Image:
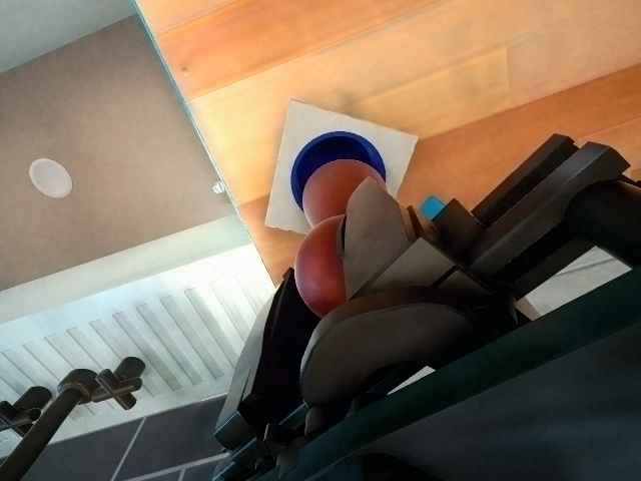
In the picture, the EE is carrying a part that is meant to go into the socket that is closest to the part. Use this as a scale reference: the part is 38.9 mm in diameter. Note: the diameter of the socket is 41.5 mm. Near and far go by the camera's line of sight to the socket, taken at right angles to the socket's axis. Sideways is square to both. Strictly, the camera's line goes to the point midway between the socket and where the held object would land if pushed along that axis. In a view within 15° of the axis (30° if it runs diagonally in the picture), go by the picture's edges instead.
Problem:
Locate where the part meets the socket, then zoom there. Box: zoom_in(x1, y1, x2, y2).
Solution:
zoom_in(210, 110, 430, 330)
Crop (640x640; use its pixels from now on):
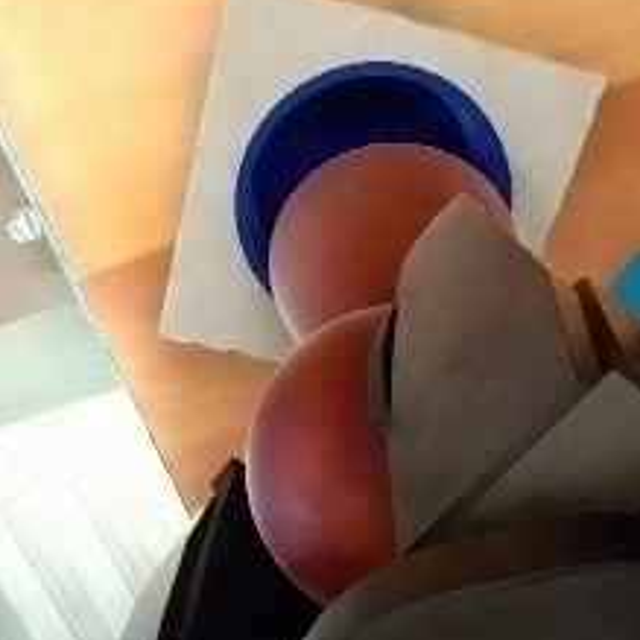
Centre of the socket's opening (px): (374, 209)
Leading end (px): (392, 265)
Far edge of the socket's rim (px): (419, 317)
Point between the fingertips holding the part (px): (404, 419)
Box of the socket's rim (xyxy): [247, 75, 499, 327]
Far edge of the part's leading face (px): (435, 367)
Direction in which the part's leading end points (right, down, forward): [0.06, -0.48, 0.88]

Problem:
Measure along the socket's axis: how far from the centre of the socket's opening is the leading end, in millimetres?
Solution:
Unclear when looking along the axis: probably 6 to 21 mm. A side view would help.
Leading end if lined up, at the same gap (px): (380, 223)
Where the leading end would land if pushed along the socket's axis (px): (386, 249)

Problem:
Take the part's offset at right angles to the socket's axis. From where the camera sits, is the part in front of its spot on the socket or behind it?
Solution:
behind

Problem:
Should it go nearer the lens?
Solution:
Yes
